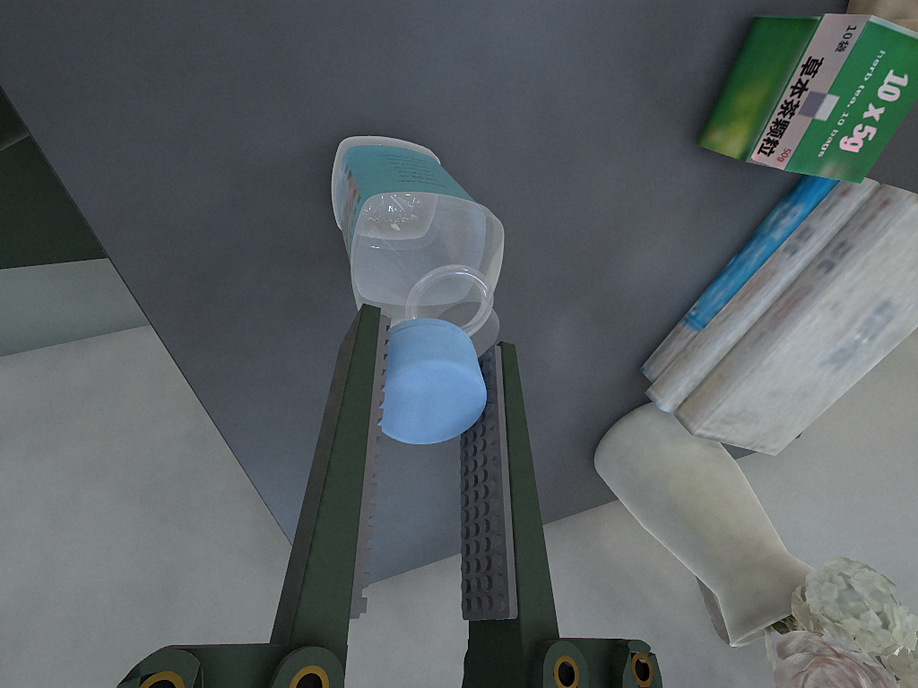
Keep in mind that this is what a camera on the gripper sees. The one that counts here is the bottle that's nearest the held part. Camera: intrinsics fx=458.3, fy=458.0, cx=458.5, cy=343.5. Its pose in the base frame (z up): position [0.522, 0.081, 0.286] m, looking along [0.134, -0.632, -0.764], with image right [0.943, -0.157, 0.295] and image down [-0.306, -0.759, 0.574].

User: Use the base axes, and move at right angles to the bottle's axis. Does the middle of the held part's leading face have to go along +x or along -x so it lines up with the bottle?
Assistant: +x
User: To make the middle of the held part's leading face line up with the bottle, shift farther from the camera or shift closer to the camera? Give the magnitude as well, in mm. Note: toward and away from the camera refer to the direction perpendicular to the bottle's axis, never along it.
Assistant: Farther, 11 mm
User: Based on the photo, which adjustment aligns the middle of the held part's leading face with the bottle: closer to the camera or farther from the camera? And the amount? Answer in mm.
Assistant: Farther, 11 mm
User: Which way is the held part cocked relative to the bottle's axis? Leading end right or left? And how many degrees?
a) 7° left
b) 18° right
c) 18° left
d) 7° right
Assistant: d
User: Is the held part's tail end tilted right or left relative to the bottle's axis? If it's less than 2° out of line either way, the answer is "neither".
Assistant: Left
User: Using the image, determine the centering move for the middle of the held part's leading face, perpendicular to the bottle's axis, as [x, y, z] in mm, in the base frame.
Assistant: [17.4, -8.3, 0.0]
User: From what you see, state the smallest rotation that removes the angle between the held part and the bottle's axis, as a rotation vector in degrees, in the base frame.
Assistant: [0, 7, 0]
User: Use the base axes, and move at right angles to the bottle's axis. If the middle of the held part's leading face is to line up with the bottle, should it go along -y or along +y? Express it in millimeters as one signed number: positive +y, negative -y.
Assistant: -8
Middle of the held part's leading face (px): (422, 361)
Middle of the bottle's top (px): (450, 307)
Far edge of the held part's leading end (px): (440, 395)
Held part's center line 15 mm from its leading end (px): (428, 397)
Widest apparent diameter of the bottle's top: 92 px
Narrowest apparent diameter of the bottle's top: 75 px
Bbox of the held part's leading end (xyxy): [367, 317, 474, 400]
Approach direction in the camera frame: [-0.29, -0.57, 0.76]
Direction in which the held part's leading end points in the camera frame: [-0.17, -0.61, 0.77]
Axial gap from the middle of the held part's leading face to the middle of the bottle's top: 34 mm
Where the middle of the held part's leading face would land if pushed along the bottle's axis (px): (399, 303)
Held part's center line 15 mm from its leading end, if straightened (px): (435, 395)
